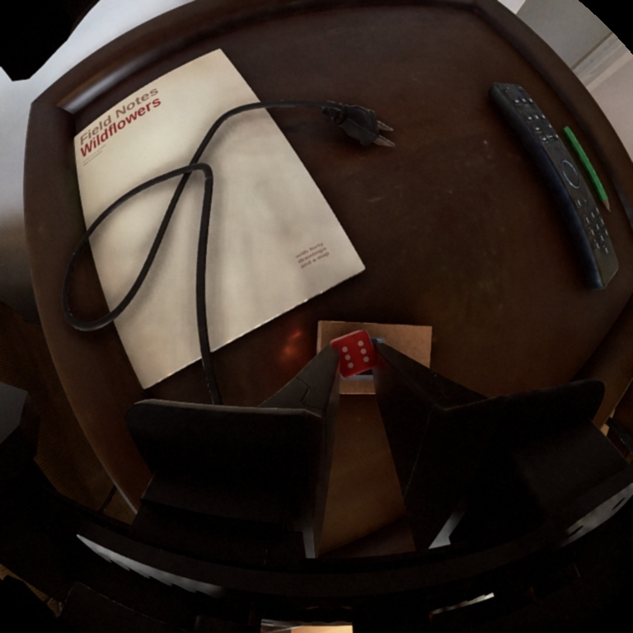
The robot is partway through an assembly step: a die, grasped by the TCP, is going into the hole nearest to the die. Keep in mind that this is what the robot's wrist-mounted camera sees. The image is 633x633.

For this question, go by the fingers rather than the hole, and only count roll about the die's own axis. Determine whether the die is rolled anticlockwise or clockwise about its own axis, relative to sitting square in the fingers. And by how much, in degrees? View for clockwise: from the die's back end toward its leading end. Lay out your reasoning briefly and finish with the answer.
Across its leading end, its midline runs from (334, 357) to (366, 345)
Square in the fingers, that would run from (333, 352) to (367, 351)
So it's rolled about 20° anticlockwise
Answer: anticlockwise, 20°

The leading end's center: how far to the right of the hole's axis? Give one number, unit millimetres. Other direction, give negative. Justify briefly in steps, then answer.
Leading end at (350, 351), hole at (363, 358)
Gap along the axis ≈ 1.3 mm
Pushed straight in, it lands at (350, 351)
Its miss has a component of 13.4 px to the left
Scale that way ≈ 2.4 px/mm
Offset = 13.4 / 2.4 = 5.6 mm
Answer: -5.6

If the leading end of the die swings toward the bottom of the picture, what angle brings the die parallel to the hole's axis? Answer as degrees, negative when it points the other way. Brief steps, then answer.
Leading end at (350, 351)
10 mm back along its center line: (354, 353)
If it were straight, that would be at (355, 354)
The difference has a component of 0.6 px toward the top of the picture
At about 2.71 px/mm, that's 0.6 / 2.71 = 0.2 mm
Its back end leans asin(0.2 / 10) = 1° that way, so its leading end points toward the bottom of the picture
Answer: -1

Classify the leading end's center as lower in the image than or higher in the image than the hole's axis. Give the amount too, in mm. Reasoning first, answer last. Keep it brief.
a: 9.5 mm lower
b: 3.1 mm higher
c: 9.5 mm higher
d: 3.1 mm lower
Leading end at (350, 351), hole at (363, 358)
Gap along the axis ≈ 1.3 mm
Pushed straight in, it lands at (350, 351)
Its miss has a component of 7.6 px toward the top of the picture
Scale that way ≈ 2.43 px/mm
Offset = 7.6 / 2.43 = 3.1 mm
Answer: b

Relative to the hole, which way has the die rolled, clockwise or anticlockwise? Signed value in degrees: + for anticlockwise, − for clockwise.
23

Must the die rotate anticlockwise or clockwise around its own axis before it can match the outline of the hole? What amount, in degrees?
clockwise, 23°

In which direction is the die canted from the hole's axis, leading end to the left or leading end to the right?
right
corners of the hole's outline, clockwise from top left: (344, 337), (383, 339), (381, 378), (342, 378)
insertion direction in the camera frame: [-0.06, 0.03, 1.00]
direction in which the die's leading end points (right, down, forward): [-0.01, 0.05, 1.00]
